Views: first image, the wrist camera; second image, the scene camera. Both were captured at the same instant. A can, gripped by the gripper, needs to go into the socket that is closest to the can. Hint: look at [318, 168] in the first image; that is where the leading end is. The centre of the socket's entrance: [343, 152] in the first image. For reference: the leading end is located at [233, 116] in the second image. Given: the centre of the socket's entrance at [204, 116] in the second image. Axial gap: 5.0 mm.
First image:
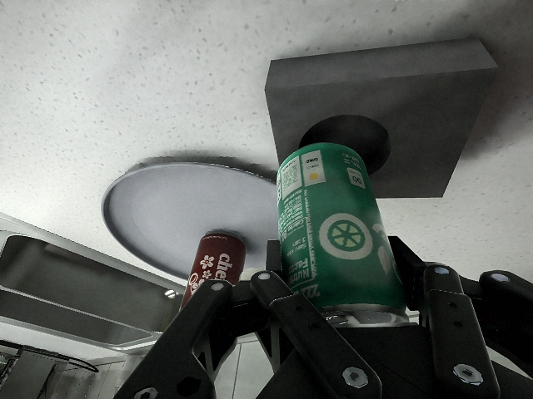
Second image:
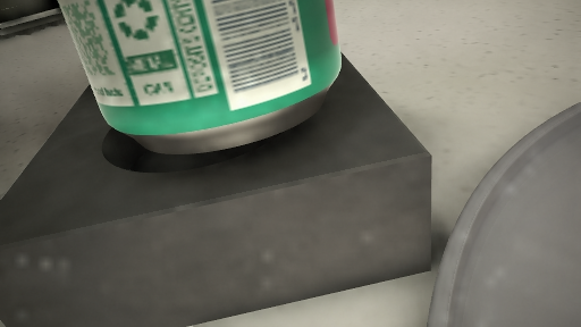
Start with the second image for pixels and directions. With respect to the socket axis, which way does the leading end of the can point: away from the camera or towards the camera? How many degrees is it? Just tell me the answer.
towards, 7°

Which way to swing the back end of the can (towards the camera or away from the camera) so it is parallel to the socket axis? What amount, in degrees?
towards, 7°

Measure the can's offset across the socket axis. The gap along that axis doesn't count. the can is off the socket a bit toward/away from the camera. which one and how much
toward, 16.8 mm

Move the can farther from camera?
Yes

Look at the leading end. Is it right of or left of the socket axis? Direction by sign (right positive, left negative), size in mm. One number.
7.4

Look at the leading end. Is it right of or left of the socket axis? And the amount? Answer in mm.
right, 7.4 mm
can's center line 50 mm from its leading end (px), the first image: [329, 230]
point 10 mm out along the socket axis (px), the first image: [343, 163]
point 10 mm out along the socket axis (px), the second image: [194, 83]
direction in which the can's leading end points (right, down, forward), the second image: [0.19, 0.89, 0.41]
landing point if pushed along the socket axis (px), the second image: [237, 133]
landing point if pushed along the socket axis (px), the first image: [319, 163]

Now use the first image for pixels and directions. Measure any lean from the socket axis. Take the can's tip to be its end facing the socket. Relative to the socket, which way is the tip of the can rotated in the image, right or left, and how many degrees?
Left, 7 degrees

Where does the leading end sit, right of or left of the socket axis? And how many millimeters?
left, 15.9 mm
